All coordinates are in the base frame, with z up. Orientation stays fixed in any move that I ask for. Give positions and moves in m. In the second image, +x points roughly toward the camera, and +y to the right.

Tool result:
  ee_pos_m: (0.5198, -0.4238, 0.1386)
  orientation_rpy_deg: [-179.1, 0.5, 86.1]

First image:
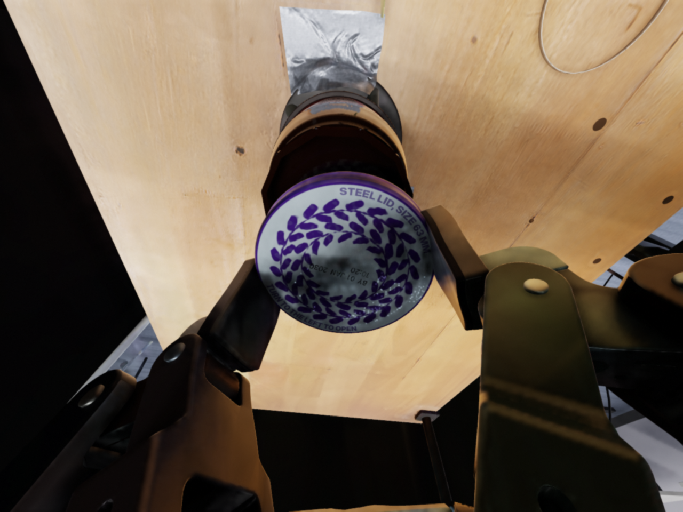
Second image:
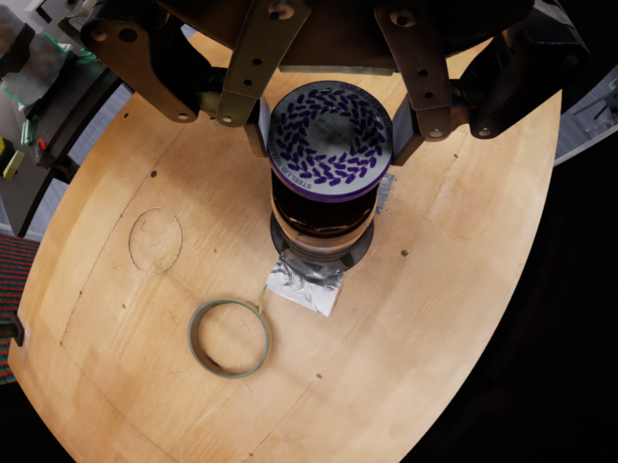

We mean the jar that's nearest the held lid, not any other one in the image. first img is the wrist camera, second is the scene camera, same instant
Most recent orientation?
[-179.1, 0.5, 86.1]
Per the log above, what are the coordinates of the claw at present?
(0.5198, -0.4238, 0.1386)
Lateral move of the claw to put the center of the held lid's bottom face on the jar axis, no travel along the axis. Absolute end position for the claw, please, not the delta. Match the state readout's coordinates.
(0.5344, -0.4266, 0.1386)
